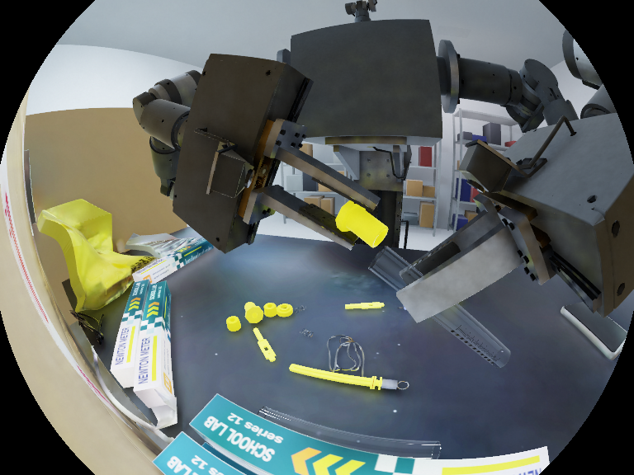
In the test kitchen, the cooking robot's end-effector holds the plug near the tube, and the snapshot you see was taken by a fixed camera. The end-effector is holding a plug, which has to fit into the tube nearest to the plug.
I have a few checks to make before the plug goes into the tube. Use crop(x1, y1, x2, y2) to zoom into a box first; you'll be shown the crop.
crop(330, 210, 430, 310)
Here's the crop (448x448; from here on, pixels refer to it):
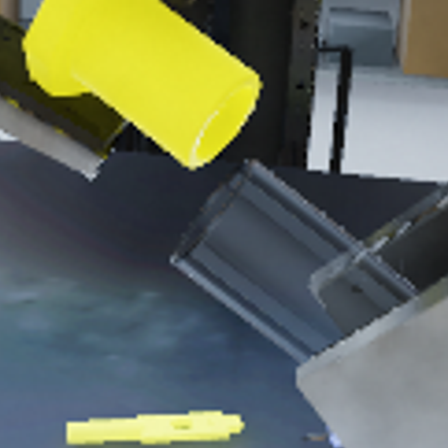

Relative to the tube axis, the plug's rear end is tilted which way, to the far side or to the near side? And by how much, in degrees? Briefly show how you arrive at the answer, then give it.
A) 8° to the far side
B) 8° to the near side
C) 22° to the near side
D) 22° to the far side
If it were straight, the plug would be seen about 85° from end-on
It's seen about 107° from end-on
Its rear end leans 107 - 85 = 22° to the far side, so its leading end points to the near side
Answer: D
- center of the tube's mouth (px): (210, 209)
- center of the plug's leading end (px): (225, 123)
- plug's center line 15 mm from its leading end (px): (146, 62)
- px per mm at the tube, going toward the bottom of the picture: 7.0
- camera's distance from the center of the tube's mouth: 14.5 cm
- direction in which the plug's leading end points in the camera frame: [0.65, 0.58, -0.49]
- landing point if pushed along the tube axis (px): (259, 149)
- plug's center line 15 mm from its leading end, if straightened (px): (140, 58)
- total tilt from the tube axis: 22°
